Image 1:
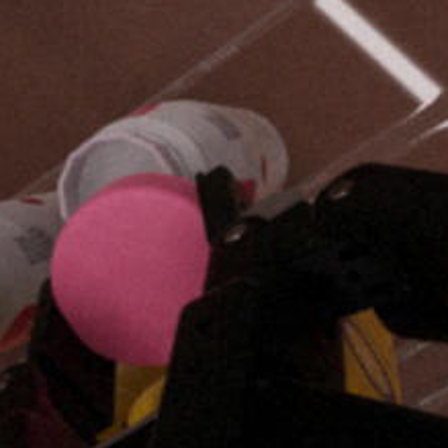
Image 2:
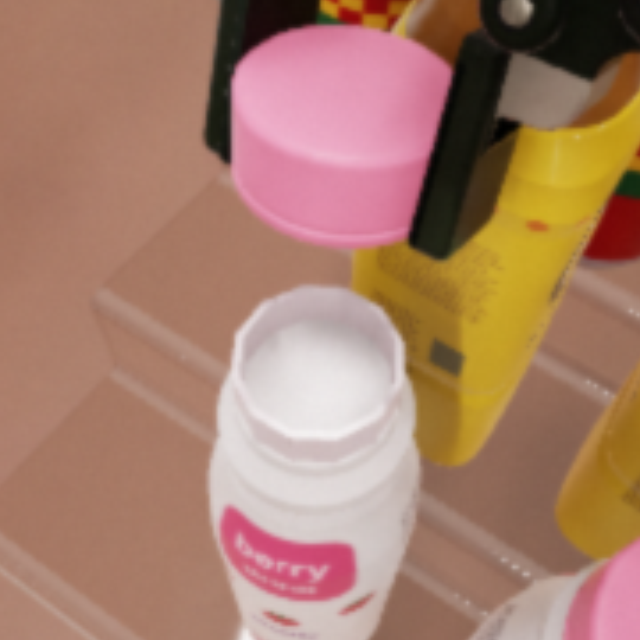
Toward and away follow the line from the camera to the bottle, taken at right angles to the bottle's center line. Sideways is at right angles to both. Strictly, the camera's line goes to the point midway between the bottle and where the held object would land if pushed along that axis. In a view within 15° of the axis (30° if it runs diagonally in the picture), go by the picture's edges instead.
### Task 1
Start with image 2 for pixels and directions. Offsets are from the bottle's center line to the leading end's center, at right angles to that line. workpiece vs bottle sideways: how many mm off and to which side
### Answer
3 mm, right

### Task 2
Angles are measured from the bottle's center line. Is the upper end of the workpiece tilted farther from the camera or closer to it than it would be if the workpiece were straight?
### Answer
farther

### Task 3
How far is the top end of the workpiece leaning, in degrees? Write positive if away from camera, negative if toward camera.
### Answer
+9.1°

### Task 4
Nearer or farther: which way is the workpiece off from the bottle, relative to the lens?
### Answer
Farther
